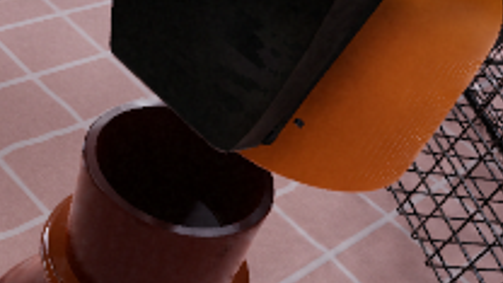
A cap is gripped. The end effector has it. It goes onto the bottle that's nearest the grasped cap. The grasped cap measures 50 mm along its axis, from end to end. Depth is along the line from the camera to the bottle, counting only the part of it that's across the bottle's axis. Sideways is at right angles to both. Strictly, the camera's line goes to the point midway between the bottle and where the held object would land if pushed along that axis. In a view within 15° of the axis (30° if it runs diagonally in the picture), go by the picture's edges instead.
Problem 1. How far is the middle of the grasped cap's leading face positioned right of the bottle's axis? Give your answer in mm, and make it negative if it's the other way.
9.5

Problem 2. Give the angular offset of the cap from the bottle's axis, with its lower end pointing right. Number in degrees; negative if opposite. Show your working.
Lower end at (291, 107)
10 mm back along its center line: (334, 34)
If it were straight, that would be at (328, 35)
The difference has a component of 4.6 px right
At about 8.76 px/mm, that's 4.6 / 8.76 = 0.5 mm
Its top leans asin(0.5 / 10) = 3° that way, so its lower end points left
Answer: -3

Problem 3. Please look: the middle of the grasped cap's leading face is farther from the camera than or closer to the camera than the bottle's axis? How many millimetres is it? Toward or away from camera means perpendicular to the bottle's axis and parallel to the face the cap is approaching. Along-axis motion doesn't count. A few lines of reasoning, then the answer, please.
Lower end at (291, 107), bottle at (181, 162)
Gap along the axis ≈ 5.4 mm
Pushed straight on, it lands at (273, 140)
Its miss has a component of 56.9 px farther from the camera
Scale that way ≈ 4.74 px/mm
Offset = 56.9 / 4.74 = 12.0 mm
Answer: 12.0 mm farther

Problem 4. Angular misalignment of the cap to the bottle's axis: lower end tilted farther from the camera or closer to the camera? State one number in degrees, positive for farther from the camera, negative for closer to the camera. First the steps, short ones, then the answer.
If it were straight, the cap would be seen about 59° from end-on
It's seen about 64° from end-on
Its top leans 64 - 59 = 5° farther from the camera, so its lower end points closer to the camera
Answer: -5

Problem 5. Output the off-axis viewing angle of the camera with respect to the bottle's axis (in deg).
52

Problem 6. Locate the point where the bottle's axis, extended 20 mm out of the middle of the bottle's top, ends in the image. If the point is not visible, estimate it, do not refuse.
(242, 9)

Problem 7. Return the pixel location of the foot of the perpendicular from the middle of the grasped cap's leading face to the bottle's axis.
(195, 128)

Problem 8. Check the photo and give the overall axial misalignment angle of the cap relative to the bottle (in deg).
5
